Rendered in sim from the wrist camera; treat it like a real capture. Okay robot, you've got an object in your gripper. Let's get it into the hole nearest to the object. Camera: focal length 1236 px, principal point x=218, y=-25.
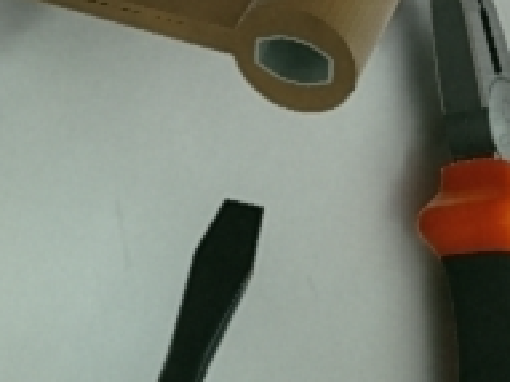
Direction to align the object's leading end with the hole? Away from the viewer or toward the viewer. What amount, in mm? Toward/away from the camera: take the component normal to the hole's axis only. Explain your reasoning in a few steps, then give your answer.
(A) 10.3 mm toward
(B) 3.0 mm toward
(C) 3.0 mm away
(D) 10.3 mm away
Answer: Leading end at x=244, y=204, hole at x=293, y=61
Gap along the axis ≈ 14.5 mm
Pushed straight in, it lands at x=287, y=126
Its miss has a component of 60.4 px away from the viewer
Scale that way ≈ 5.84 px/mm
Offset = 60.4 / 5.84 = 10.3 mm
Final answer: A
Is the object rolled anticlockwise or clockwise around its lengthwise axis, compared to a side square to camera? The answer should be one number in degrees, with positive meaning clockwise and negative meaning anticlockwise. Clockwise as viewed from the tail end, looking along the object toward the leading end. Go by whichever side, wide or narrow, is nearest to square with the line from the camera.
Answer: -12
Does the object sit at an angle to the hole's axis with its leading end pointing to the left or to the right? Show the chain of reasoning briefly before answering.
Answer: Leading end at x=244, y=204
20 mm back along its center line: x=193, y=344
If it were straight, that would be at x=174, y=334
The difference has a component of 22.0 px to the right
At about 9.62 px/mm, that's 22.0 / 9.62 = 2.3 mm
Its tail end leans asin(2.3 / 20) = 7° that way, so its leading end points to the left
Final answer: left
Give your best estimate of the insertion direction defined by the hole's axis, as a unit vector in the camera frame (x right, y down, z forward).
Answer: [0.38, -0.54, 0.75]
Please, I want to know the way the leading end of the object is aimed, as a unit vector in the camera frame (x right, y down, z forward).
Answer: [0.28, -0.59, 0.75]
